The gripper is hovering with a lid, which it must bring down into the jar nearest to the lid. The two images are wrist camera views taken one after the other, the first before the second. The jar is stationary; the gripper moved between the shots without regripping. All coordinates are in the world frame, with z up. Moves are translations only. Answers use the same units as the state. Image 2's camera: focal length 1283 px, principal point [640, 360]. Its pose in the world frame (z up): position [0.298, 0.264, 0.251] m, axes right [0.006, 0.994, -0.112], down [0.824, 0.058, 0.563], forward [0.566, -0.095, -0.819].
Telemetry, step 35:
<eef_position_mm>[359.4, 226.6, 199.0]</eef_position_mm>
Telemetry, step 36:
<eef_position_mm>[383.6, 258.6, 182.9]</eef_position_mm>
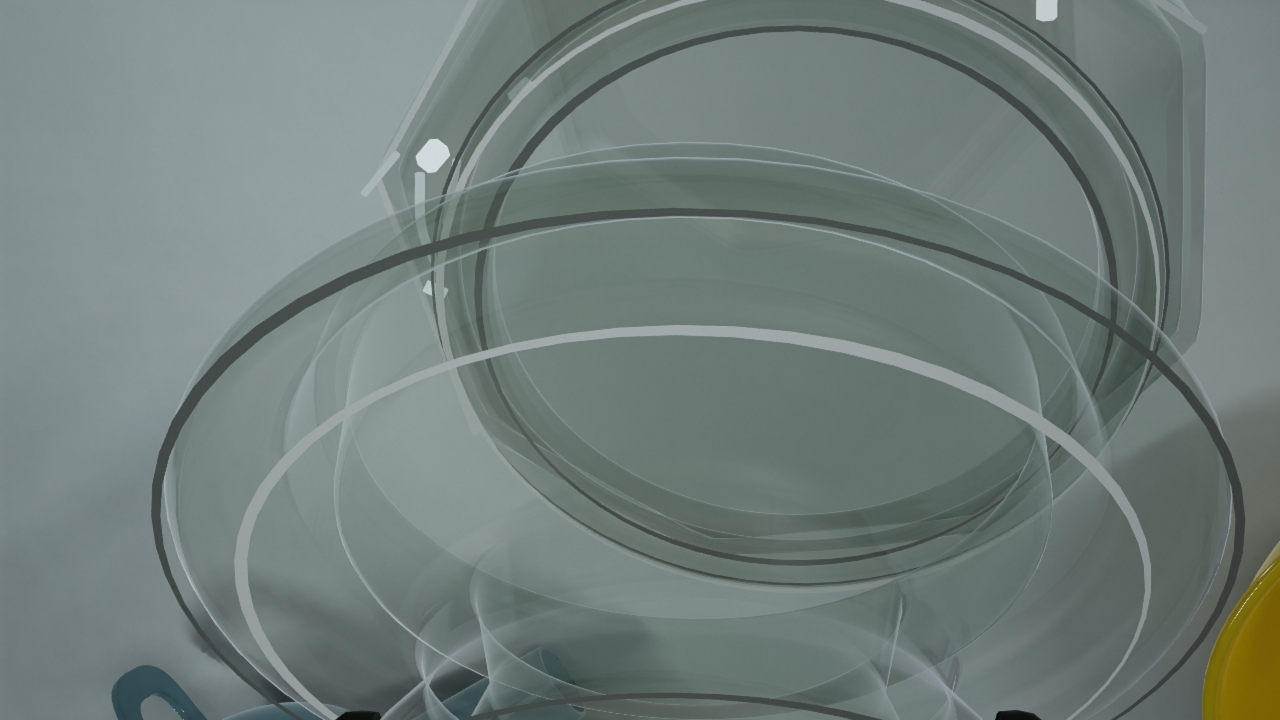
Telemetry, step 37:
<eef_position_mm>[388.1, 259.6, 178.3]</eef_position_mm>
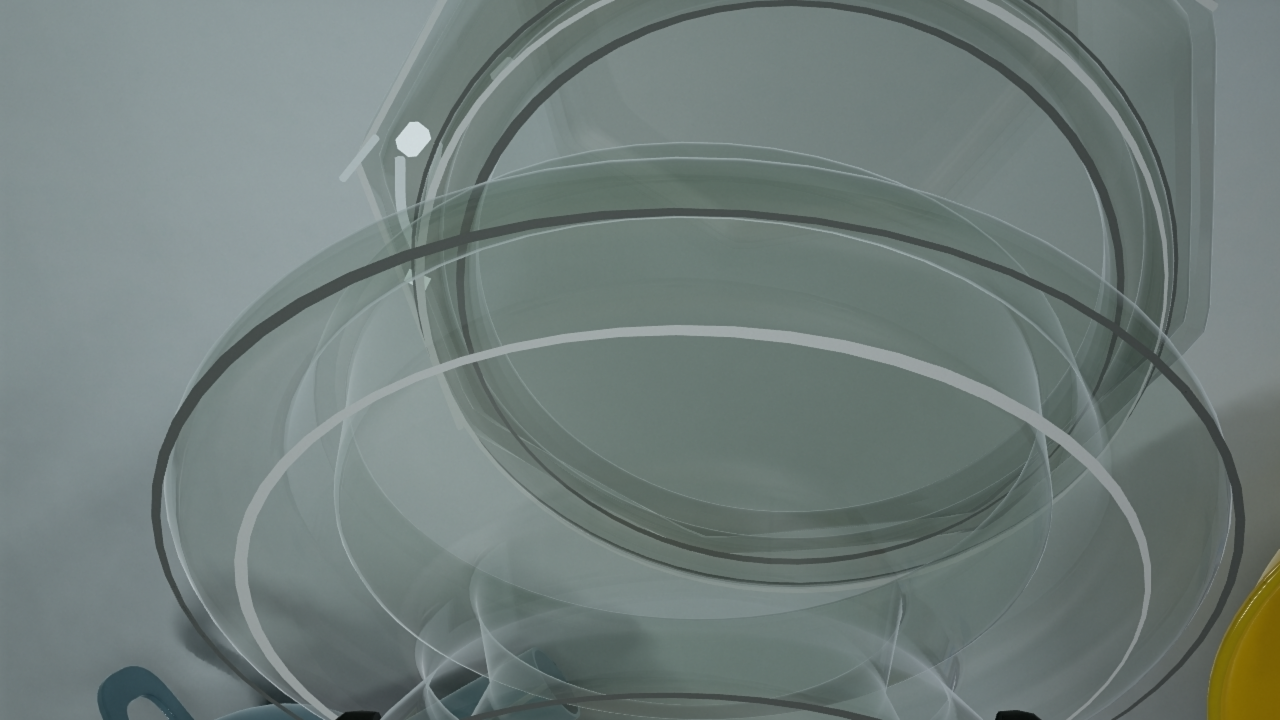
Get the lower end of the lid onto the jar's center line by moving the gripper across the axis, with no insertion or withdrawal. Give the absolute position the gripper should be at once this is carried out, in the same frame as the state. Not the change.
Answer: [394.4, 268.9, 178.3]
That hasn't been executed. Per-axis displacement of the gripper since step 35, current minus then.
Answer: [28.7, 33.0, -20.7]
